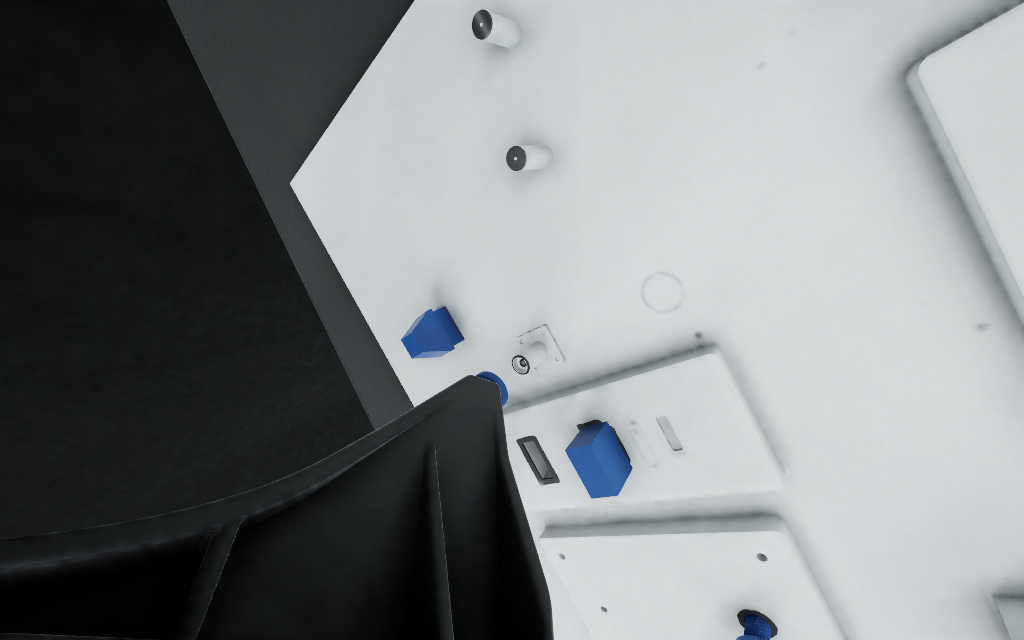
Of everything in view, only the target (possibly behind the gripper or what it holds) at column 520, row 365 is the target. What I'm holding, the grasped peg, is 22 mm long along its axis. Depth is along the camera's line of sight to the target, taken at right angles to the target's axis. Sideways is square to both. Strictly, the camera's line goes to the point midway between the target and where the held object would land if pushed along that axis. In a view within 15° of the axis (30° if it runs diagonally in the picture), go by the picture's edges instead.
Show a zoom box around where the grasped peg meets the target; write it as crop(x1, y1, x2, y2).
crop(460, 340, 560, 440)
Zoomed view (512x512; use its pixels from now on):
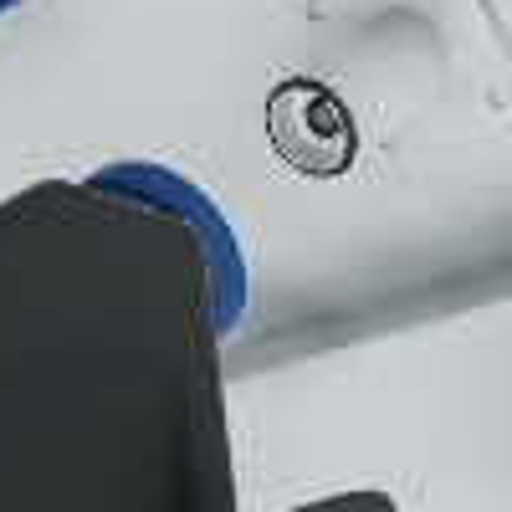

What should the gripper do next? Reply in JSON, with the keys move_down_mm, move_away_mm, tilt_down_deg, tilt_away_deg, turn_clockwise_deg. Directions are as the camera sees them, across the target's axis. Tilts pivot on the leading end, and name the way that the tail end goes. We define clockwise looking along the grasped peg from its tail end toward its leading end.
{"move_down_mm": -0.4, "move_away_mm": 0.2, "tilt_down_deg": -1, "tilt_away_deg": 1, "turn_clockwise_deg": 0}

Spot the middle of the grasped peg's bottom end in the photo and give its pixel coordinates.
(161, 252)

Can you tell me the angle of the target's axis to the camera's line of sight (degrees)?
42

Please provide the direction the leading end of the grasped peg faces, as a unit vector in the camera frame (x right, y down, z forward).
[0.52, -0.33, 0.79]

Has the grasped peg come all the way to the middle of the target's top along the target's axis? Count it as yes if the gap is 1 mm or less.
no

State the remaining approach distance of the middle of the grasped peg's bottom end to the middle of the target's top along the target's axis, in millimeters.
20.2 mm

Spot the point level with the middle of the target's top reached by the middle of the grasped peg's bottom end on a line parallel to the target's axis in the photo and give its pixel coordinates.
(312, 133)
